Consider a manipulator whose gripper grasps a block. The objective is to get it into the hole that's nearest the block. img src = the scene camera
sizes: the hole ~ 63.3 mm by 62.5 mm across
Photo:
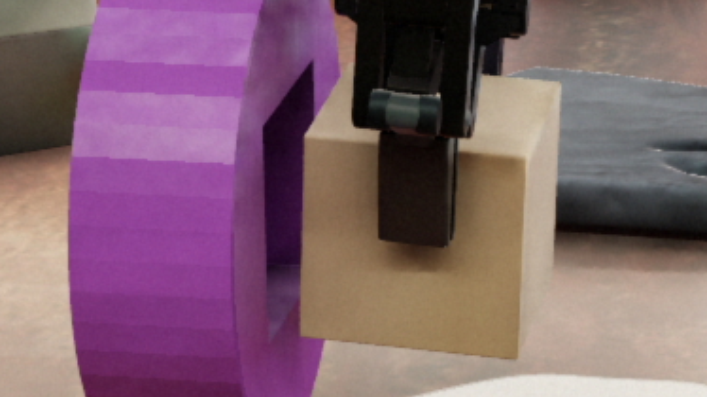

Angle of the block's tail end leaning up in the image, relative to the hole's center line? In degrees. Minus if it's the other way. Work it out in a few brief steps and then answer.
Leading end at (323, 197)
50 mm back along its center line: (502, 215)
If it were straight, that would be at (502, 206)
The difference has a component of 9.2 px down in the image
At about 3.65 px/mm, that's 9.2 / 3.65 = 2.5 mm
Its tail end leans asin(2.5 / 50) = 3° that way, so its leading end points up in the image
Answer: -3
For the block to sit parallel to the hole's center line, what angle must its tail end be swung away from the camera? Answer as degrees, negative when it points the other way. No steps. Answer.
-1
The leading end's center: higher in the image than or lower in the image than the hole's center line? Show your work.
Leading end at (323, 197), hole at (290, 199)
Gap along the axis ≈ 9.0 mm
Pushed straight in, it lands at (291, 195)
Its miss has a component of 3.7 px up in the image
Scale that way ≈ 3.63 px/mm
Offset = 3.7 / 3.63 = 1.0 mm
Answer: Higher
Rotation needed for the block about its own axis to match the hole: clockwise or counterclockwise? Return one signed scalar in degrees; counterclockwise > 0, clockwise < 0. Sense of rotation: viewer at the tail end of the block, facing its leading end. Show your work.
Across its leading end, its midline runs from (320, 296) to (326, 97)
Matched to the hole, that would run from (319, 297) to (327, 95)
So it's rolled about 3° counterclockwise
Answer: -3
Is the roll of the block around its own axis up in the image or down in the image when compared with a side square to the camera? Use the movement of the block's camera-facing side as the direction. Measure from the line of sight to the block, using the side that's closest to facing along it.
Down
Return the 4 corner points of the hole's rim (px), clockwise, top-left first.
(313, 57), (317, 268), (268, 345), (262, 126)
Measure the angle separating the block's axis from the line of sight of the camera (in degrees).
79 deg
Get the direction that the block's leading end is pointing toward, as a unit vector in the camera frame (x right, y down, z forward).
[-0.99, -0.10, 0.13]
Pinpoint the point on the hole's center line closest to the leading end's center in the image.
(322, 201)
